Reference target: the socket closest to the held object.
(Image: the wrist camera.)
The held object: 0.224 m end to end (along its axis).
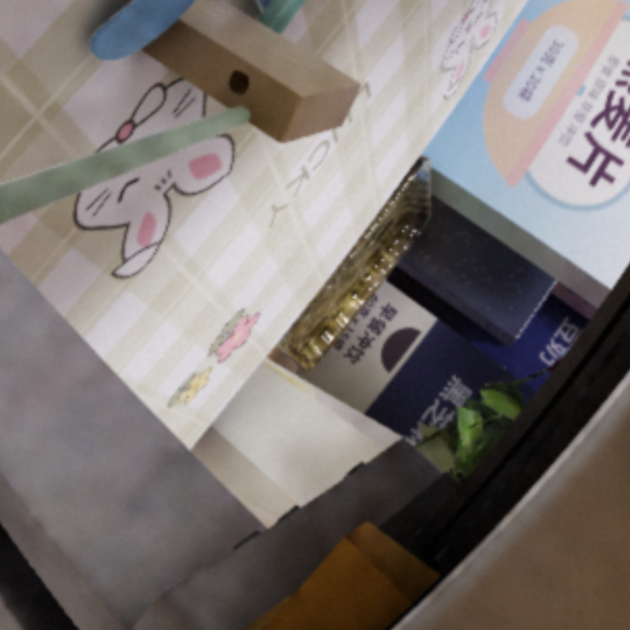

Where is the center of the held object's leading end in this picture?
(243, 114)
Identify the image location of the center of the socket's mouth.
(238, 82)
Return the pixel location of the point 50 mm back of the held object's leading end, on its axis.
(139, 153)
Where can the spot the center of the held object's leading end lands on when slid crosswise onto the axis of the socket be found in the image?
(234, 83)
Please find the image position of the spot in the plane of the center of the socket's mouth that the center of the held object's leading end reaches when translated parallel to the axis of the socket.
(248, 113)
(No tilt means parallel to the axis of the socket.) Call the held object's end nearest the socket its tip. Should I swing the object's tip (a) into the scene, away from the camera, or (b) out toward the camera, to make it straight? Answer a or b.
b
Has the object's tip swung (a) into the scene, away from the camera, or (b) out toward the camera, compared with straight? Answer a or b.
a
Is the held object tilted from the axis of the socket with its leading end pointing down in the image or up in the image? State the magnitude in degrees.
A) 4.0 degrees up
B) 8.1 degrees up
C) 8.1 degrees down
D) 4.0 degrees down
A
